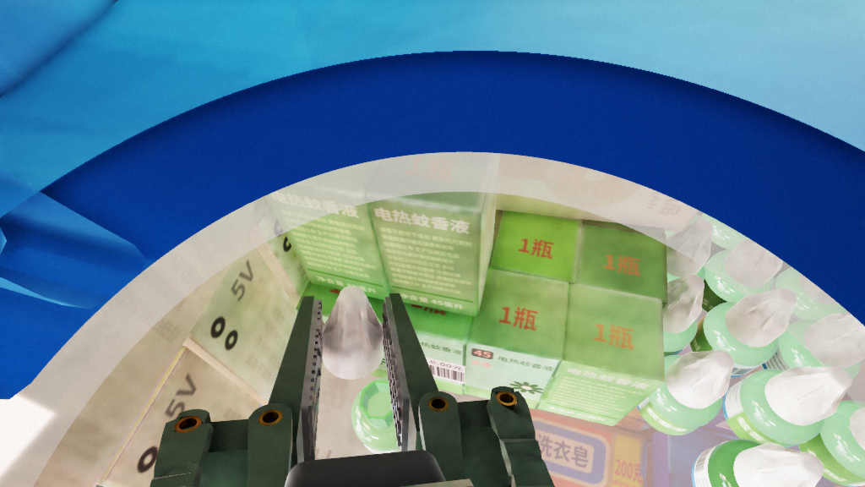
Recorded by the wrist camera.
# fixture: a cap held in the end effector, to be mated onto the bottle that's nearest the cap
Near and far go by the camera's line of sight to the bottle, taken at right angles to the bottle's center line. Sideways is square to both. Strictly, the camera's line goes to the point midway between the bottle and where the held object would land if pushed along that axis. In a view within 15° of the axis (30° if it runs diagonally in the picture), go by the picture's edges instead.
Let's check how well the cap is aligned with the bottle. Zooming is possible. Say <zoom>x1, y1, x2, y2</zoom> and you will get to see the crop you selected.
<zoom>250, 230, 480, 460</zoom>
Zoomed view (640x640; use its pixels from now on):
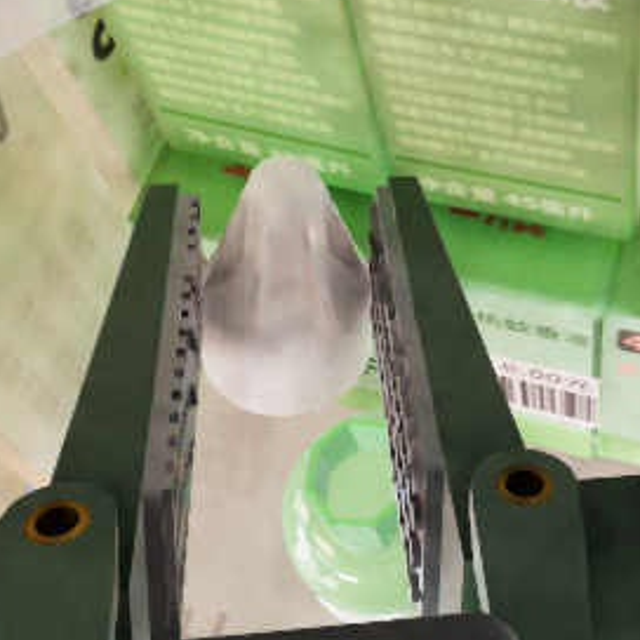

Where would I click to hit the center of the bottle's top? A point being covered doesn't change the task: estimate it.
(360, 471)

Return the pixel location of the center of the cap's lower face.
(287, 344)

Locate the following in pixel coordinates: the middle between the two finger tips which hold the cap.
(285, 256)

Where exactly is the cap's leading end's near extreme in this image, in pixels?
(323, 408)

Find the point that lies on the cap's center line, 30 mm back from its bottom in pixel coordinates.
(285, 220)

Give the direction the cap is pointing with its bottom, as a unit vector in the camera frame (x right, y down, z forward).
[-0.10, 0.76, 0.64]

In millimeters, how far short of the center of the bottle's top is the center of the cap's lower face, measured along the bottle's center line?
50.1 mm

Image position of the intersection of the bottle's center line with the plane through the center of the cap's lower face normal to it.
(315, 382)

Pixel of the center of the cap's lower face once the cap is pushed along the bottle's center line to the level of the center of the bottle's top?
(336, 438)

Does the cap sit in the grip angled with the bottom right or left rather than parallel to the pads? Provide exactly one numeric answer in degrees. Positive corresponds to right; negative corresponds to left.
1

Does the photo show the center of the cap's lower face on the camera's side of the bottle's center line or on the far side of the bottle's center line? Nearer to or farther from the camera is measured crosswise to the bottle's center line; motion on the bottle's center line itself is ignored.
far side

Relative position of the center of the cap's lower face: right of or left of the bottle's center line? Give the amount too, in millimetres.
left, 1.2 mm

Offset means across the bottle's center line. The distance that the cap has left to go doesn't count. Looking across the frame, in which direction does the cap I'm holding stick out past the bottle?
To the left.

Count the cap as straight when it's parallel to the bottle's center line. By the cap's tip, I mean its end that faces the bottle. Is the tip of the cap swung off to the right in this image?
No.

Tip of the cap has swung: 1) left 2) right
1

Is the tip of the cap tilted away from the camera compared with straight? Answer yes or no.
no
